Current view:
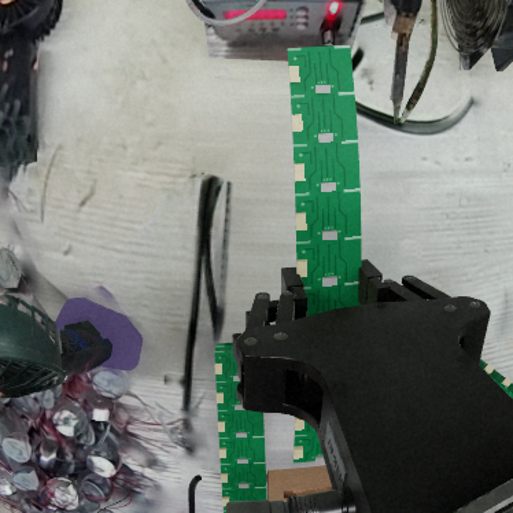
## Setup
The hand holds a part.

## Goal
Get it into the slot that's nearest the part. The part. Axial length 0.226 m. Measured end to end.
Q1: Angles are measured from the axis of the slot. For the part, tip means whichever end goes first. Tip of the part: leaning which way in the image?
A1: Left
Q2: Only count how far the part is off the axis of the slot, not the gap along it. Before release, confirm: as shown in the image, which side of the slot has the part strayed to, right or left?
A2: Right
